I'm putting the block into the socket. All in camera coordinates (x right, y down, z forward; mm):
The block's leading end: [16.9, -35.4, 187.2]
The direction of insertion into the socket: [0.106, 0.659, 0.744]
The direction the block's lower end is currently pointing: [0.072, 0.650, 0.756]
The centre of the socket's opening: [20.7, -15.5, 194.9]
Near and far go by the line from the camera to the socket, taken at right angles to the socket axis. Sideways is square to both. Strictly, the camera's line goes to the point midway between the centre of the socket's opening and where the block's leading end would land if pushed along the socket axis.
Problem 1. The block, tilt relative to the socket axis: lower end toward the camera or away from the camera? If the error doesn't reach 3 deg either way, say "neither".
neither
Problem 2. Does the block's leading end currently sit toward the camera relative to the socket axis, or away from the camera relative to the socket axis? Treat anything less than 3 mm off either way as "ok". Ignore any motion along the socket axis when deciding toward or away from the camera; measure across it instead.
away
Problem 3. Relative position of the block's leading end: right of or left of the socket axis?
left
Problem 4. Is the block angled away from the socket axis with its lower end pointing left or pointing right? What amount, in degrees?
left, 2 deg
